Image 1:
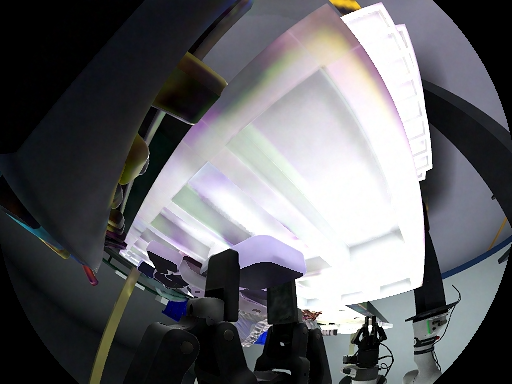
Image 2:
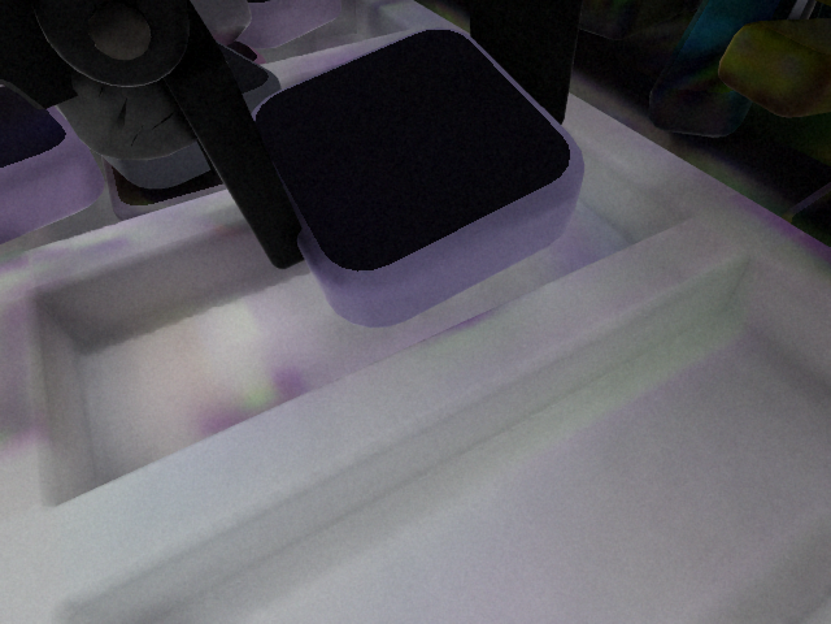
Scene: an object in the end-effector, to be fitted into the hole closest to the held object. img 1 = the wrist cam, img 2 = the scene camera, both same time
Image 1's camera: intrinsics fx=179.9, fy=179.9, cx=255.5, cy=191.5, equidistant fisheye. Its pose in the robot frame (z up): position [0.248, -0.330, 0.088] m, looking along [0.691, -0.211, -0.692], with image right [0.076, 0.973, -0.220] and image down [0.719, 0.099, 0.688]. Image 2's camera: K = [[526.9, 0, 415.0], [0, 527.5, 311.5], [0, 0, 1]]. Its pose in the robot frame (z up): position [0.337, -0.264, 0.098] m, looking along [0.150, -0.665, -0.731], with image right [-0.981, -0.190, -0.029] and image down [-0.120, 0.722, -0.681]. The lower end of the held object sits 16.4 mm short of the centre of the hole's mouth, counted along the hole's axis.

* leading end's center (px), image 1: [258, 256]
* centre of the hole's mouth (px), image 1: [262, 241]
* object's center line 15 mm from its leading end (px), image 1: [260, 278]
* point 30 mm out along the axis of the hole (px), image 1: [253, 279]
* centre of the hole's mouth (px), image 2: [380, 253]
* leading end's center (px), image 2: [412, 196]
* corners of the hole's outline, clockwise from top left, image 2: [30, 295], [551, 122], [697, 215], [47, 509]
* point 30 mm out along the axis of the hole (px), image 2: [367, 123]
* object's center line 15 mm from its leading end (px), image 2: [404, 136]
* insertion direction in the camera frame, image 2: [0.03, 0.68, 0.73]
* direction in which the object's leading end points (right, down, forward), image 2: [0.09, 0.46, 0.88]
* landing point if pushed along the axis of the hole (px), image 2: [415, 260]
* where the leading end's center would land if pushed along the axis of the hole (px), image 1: [263, 235]

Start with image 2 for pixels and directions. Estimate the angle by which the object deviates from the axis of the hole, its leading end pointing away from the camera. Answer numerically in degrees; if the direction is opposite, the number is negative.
15.0

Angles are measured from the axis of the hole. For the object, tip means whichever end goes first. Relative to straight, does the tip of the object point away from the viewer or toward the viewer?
away

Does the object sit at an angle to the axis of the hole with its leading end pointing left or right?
right

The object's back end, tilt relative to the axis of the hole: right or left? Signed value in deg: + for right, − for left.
-4.7

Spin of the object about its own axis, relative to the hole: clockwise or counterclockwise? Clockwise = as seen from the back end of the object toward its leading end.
clockwise

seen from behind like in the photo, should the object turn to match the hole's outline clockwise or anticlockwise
anticlockwise

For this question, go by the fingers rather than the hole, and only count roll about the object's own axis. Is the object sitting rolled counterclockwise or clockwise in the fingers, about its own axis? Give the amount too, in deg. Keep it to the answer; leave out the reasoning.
clockwise, 1.3 degrees

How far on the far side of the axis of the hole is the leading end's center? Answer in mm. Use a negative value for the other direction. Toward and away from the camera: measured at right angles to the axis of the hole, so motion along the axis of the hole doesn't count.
-3

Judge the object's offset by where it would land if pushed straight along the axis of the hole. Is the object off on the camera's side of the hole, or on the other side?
the camera's side

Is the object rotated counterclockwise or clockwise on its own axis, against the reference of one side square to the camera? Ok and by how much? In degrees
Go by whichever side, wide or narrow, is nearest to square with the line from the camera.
counterclockwise, 21.7 degrees
